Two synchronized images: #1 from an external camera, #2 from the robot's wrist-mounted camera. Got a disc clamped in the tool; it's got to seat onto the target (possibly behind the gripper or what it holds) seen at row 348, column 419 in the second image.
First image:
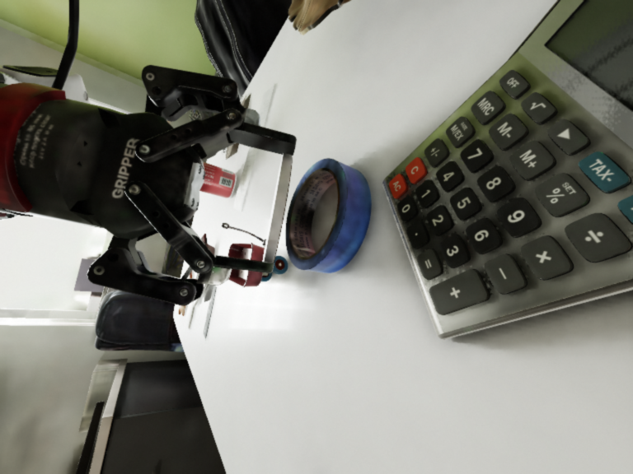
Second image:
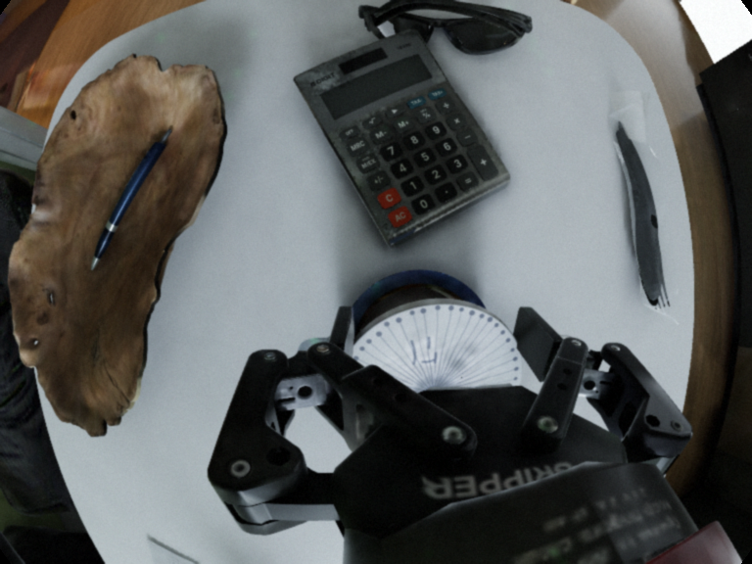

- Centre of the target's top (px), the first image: [310, 213]
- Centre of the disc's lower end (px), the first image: [280, 214]
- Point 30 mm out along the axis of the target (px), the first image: [279, 204]
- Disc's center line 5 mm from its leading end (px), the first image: [274, 213]
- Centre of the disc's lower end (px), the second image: [431, 382]
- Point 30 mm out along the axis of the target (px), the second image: [427, 359]
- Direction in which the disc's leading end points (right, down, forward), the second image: [0.00, -0.33, 0.94]
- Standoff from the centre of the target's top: 21 mm
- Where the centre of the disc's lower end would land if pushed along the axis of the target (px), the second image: [426, 372]
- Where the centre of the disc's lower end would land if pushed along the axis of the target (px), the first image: [301, 219]
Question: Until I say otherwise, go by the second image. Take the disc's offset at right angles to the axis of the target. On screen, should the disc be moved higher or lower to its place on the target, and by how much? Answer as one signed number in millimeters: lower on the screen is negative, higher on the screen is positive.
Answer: +16 mm
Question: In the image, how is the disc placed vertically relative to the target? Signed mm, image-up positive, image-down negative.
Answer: -16 mm
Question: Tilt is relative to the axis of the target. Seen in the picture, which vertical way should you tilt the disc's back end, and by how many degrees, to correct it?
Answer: Up, 20°
